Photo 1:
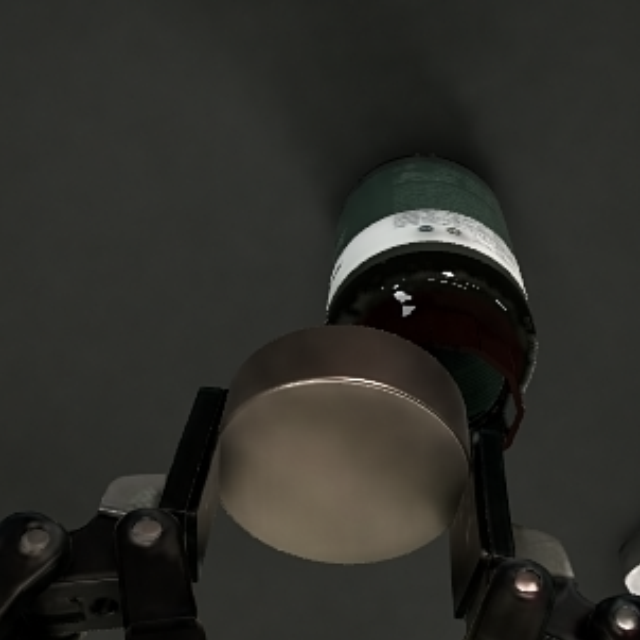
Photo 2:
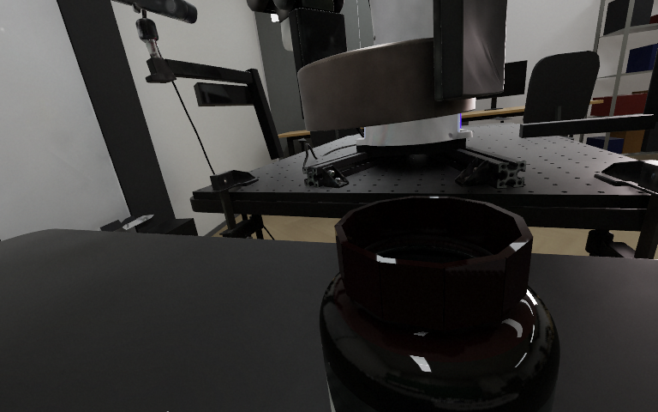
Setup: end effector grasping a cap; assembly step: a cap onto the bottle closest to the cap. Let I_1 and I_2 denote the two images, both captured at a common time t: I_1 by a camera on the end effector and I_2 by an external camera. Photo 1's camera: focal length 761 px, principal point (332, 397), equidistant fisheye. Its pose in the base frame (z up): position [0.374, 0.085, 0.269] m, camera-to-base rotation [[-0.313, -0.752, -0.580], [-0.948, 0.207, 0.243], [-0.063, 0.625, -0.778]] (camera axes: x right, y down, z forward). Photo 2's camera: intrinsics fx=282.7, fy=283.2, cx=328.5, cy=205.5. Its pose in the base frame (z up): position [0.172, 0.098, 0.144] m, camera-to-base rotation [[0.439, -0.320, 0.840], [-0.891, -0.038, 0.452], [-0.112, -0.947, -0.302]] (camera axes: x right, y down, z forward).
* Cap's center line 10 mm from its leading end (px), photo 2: (383, 88)
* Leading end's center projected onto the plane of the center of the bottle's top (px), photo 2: (389, 194)
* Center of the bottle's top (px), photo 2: (423, 221)
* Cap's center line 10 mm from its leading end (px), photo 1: (341, 456)
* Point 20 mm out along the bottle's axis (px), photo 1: (437, 468)
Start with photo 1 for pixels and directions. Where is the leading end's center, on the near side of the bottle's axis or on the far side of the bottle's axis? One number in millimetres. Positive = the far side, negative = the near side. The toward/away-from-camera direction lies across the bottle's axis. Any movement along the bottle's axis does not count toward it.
-19.5
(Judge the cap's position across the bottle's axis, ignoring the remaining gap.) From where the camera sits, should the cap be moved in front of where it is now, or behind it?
behind
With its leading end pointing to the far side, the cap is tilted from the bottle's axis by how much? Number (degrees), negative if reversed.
-0.9
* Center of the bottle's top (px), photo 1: (434, 416)
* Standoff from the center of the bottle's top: 26.3 mm
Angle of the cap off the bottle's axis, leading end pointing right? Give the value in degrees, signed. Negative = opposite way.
0.5
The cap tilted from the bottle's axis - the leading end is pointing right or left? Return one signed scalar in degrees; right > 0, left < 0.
0.5
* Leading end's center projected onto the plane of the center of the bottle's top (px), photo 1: (349, 356)
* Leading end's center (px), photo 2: (385, 119)
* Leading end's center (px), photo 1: (344, 425)
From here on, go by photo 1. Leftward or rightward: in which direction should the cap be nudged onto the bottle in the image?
Rightward
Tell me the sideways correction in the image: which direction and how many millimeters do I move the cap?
Right, 21.8 mm
